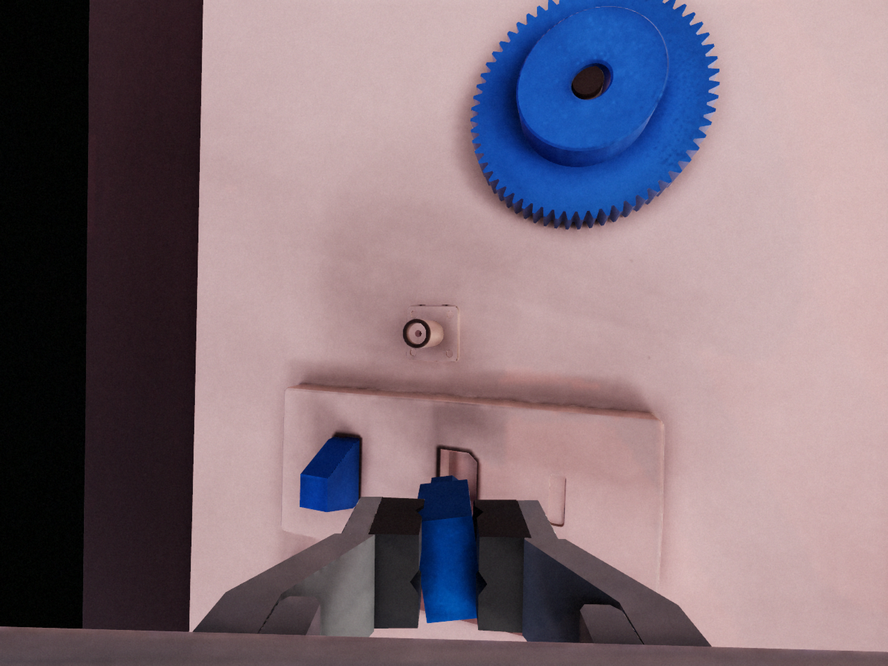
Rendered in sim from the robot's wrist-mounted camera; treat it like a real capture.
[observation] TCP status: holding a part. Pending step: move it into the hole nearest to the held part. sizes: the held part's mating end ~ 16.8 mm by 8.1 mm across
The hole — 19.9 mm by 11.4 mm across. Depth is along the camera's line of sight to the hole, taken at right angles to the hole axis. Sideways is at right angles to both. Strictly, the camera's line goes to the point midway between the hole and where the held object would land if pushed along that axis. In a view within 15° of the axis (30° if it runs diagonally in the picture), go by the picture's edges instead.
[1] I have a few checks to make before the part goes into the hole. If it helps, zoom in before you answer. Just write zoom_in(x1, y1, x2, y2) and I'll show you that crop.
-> zoom_in(340, 420, 540, 620)
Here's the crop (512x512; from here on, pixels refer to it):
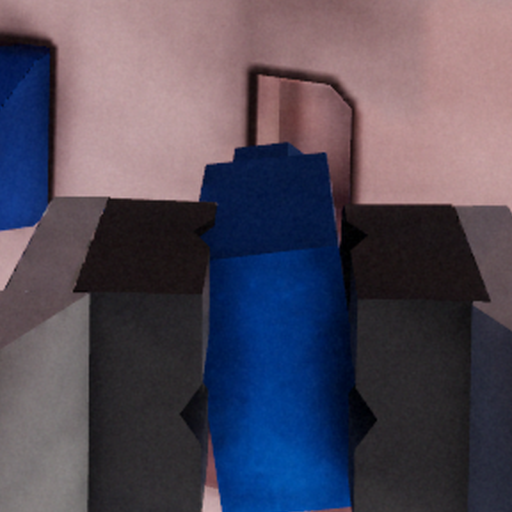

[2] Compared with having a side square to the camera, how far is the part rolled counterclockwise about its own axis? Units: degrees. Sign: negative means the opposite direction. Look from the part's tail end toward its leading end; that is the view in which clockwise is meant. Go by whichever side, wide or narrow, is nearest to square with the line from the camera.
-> 8

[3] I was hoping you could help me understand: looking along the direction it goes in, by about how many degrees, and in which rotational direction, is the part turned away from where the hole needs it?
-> 9° counterclockwise

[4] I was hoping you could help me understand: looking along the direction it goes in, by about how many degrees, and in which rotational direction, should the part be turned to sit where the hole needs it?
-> 9° clockwise

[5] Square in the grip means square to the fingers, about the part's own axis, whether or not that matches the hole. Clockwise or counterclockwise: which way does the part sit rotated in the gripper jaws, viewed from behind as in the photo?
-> Counterclockwise

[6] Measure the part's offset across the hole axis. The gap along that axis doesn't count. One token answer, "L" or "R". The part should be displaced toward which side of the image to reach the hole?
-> L

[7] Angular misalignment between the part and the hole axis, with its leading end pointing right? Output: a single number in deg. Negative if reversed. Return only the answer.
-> -14

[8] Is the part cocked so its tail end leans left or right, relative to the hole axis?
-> right

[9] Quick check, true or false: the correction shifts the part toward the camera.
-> True

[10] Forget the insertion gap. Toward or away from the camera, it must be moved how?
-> Toward the camera
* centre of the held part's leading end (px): x=281, y=220
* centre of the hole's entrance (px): x=301, y=166
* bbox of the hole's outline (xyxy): [252, 78, 350, 253]
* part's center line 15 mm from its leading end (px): x=280, y=305
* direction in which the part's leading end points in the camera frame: [0.02, -0.03, 1.00]
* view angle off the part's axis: 28°

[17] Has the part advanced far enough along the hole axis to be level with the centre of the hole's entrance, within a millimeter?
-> no
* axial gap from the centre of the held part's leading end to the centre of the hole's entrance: 0.95 cm
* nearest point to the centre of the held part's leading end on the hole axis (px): x=279, y=203
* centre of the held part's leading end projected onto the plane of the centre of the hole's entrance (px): x=302, y=181
